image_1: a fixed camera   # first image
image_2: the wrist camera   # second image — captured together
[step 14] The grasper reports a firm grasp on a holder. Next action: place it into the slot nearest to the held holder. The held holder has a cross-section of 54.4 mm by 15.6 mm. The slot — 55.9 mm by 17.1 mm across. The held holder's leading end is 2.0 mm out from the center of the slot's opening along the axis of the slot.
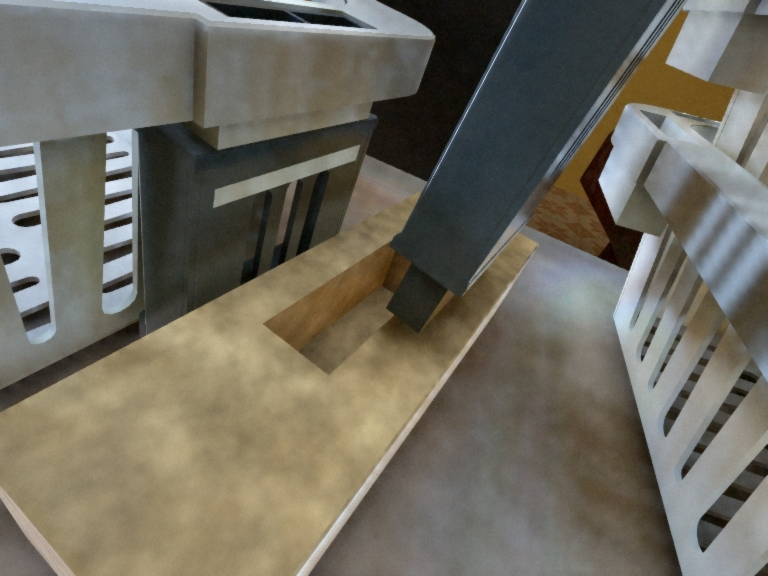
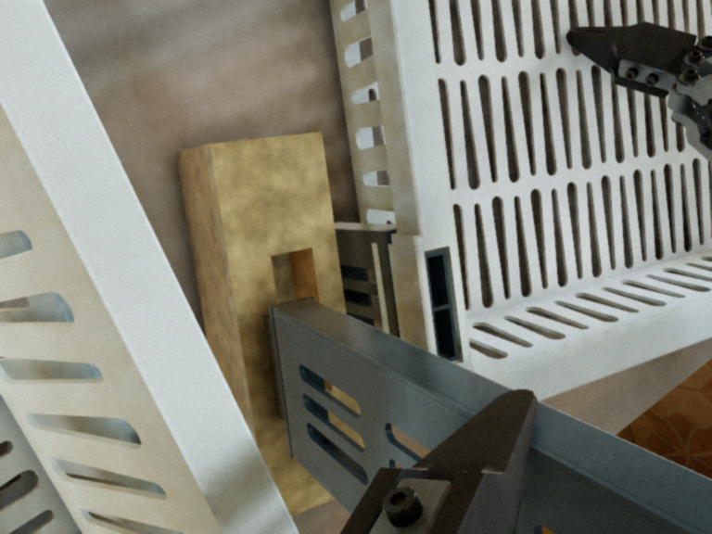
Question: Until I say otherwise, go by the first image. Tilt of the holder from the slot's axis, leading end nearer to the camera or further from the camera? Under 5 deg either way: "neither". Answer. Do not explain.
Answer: neither

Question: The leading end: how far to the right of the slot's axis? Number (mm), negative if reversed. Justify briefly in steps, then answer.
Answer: Leading end at (436, 287), slot at (373, 288)
Gap along the axis ≈ 2.0 mm
Pushed straight in, it lands at (433, 293)
Its miss has a component of 57.2 px to the right
Scale that way ≈ 4.03 px/mm
Offset = 57.2 / 4.03 = 14.2 mm
Answer: +14.2

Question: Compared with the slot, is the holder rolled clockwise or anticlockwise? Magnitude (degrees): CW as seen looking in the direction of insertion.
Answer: 1 deg anticlockwise

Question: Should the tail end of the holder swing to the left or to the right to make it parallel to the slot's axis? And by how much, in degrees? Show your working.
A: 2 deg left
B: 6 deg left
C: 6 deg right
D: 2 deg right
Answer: Leading end at (436, 287)
50 mm back along its center line: (564, 90)
If it were straight, that would be at (540, 81)
The difference has a component of 27.3 px to the right
At about 5.61 px/mm, that's 27.3 / 5.61 = 4.9 mm
Its tail end leans asin(4.9 / 50) = 6° that way, so its leading end points to the left
Answer: B

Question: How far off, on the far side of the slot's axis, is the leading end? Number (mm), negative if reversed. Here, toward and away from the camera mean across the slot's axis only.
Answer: +7.8

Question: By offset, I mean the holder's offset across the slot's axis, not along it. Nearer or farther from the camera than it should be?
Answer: farther
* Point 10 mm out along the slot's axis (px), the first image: (385, 255)
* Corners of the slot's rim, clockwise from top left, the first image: (262, 323), (402, 233), (450, 263), (328, 375)
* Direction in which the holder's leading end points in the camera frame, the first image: [-0.39, 0.72, 0.58]
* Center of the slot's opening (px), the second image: (302, 325)
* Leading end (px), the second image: (281, 363)
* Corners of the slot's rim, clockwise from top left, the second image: (270, 255), (311, 247), (332, 390), (292, 402)
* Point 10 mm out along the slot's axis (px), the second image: (314, 328)
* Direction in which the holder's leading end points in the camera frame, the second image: [-0.45, -0.14, 0.88]
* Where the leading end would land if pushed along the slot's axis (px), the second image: (279, 362)

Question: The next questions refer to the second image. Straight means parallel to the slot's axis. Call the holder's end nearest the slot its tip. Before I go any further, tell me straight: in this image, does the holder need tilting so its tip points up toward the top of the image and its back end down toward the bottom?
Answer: No

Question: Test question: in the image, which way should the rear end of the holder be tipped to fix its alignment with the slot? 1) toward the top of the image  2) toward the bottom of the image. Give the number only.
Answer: 1
